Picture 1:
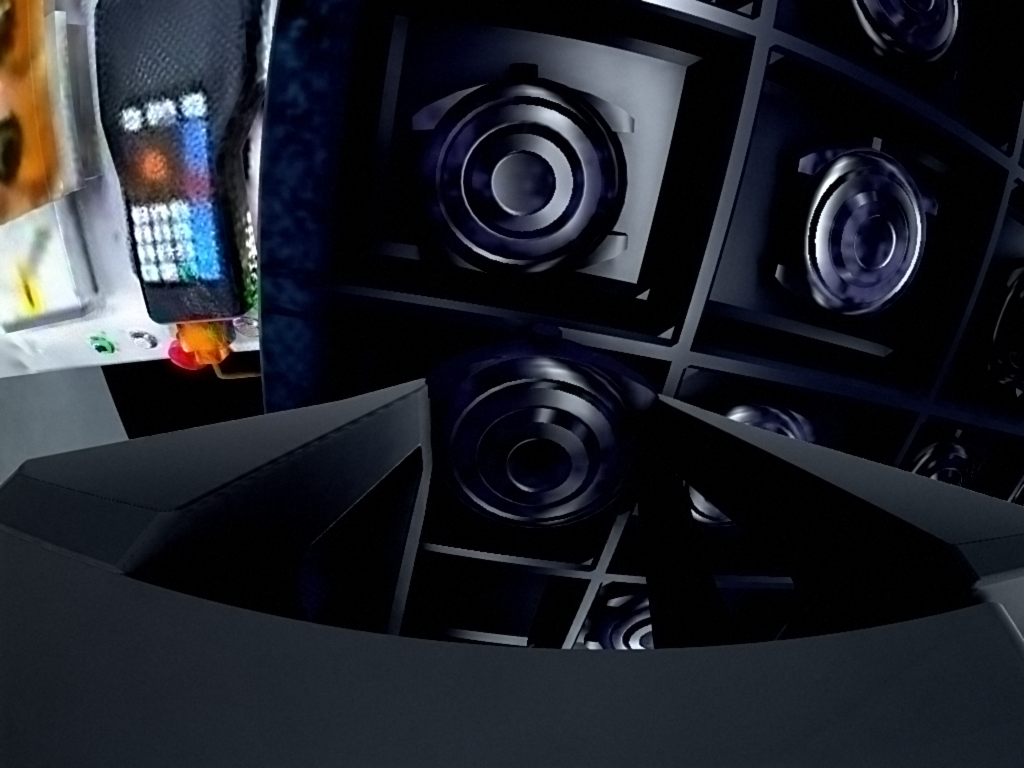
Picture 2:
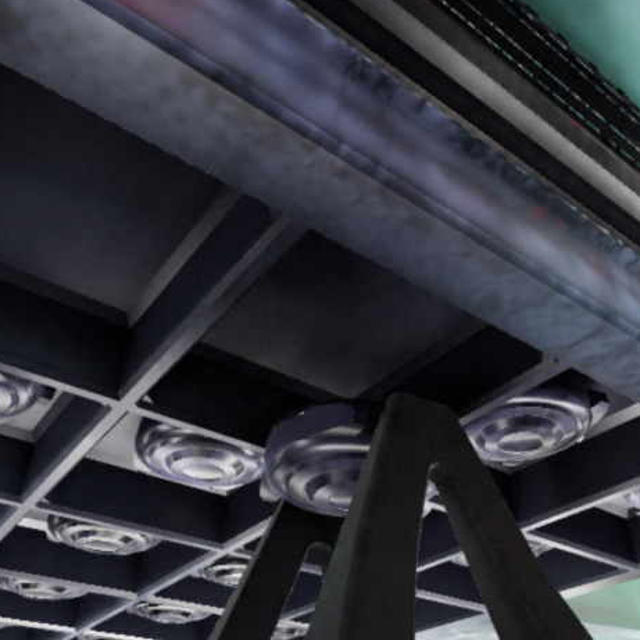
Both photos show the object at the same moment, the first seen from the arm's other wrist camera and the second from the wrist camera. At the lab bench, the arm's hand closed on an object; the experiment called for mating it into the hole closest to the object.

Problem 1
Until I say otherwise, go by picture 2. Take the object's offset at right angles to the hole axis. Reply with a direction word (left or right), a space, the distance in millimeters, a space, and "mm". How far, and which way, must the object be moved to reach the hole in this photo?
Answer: left 5 mm
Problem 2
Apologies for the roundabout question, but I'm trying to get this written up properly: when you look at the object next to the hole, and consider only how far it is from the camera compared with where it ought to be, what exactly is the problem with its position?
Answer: It's too far from the camera
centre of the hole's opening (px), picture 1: (476, 460)
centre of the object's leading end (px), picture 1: (537, 426)
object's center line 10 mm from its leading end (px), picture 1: (537, 457)
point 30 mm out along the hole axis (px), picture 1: (461, 564)
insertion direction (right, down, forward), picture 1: [0.03, -0.47, 0.88]
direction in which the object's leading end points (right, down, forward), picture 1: [0.04, -0.47, 0.88]
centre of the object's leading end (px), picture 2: (357, 440)
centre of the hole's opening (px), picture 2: (337, 384)
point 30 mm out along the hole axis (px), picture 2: (330, 542)
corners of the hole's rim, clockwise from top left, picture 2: (308, 228), (560, 362), (354, 476), (134, 405)
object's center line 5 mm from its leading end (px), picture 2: (357, 463)
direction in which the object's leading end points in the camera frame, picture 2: [-0.01, -0.67, 0.74]
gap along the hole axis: 4 mm
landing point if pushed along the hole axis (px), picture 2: (357, 423)
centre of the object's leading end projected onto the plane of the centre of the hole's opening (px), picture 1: (537, 416)
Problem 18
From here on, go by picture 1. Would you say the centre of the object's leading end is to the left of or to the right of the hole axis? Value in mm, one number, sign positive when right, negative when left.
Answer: 12
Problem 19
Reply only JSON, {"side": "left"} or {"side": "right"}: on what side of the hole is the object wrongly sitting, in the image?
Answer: {"side": "right"}
